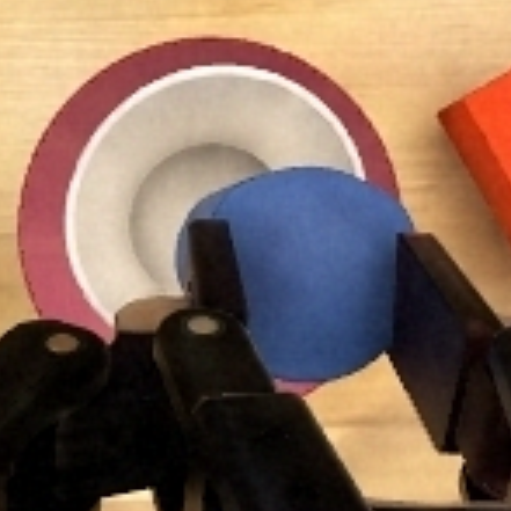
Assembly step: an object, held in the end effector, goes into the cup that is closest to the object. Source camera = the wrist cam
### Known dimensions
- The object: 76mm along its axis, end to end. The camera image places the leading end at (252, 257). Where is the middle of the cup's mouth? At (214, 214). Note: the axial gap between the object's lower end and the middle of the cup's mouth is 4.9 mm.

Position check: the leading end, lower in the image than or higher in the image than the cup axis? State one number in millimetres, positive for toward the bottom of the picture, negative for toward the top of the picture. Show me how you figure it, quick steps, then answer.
Leading end at (252, 257), cup at (214, 214)
Gap along the axis ≈ 4.9 mm
Pushed straight in, it lands at (251, 257)
Its miss has a component of 43.1 px toward the bottom of the picture
Scale that way ≈ 3.81 px/mm
Offset = 43.1 / 3.81 = 11.3 mm
So: 11.3

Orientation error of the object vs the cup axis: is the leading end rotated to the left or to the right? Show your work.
Leading end at (252, 257)
50 mm back along its center line: (290, 266)
If it were straight, that would be at (268, 260)
The difference has a component of 21.9 px to the right
At about 4.95 px/mm, that's 21.9 / 4.95 = 4.4 mm
Its tail end leans asin(4.4 / 50) = 5° that way, so its leading end points to the left
So: left
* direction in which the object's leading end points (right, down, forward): [-0.04, -0.03, 1.00]
